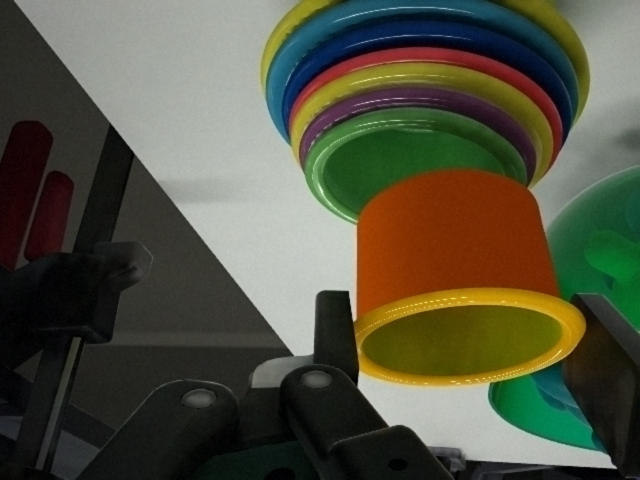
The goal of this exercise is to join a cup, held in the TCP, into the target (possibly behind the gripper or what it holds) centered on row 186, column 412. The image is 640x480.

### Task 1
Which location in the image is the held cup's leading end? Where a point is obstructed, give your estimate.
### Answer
(445, 213)
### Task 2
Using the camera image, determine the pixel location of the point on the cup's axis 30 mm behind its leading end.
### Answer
(459, 331)
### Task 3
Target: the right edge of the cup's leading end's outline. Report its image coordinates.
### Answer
(531, 208)
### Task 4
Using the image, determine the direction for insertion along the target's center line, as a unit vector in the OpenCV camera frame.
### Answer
[0.12, -0.87, 0.47]
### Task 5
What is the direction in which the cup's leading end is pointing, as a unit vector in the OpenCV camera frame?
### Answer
[-0.02, -0.87, 0.50]
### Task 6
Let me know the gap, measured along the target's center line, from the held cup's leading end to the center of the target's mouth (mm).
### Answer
11 mm
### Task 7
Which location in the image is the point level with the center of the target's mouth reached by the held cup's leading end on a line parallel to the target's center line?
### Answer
(447, 174)
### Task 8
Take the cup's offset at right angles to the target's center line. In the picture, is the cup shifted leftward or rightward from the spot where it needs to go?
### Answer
It's shifted rightward.
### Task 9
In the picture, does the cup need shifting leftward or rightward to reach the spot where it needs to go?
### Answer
It needs shifting leftward.
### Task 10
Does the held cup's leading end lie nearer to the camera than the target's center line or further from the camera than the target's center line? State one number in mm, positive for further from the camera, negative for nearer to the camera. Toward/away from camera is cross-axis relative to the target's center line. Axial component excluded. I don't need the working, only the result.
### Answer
-6
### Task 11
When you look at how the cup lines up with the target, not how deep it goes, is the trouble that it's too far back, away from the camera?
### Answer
No
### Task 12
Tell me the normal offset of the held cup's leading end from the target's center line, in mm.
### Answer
10 mm
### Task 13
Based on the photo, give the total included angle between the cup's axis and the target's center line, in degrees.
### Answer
8.0 degrees
